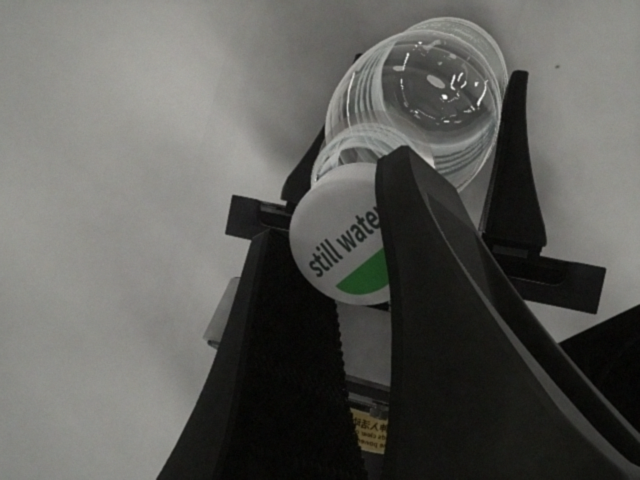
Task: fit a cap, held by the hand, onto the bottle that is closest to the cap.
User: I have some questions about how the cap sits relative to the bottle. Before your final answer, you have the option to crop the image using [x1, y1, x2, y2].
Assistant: [250, 70, 500, 320]
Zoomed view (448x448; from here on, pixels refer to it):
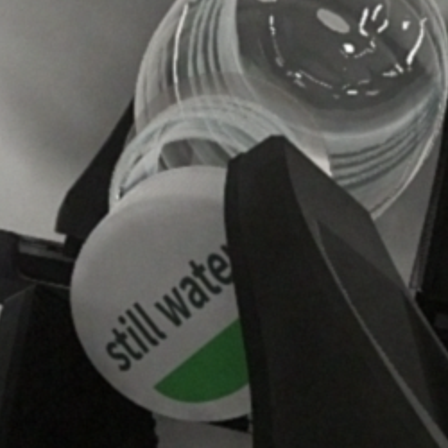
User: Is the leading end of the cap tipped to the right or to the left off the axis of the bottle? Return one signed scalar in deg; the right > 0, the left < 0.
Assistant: 0
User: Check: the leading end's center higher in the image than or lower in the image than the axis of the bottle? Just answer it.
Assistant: Lower
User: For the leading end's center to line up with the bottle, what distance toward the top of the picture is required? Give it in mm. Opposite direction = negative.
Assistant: 6.6
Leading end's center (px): (207, 278)
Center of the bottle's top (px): (195, 219)
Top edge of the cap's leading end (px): (211, 165)
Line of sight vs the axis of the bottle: 24°
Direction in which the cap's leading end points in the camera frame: [0.31, -0.41, 0.86]
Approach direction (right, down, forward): [0.31, -0.40, 0.86]
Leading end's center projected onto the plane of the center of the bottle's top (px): (215, 267)
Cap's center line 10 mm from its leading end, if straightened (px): (188, 309)
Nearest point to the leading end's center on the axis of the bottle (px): (186, 230)
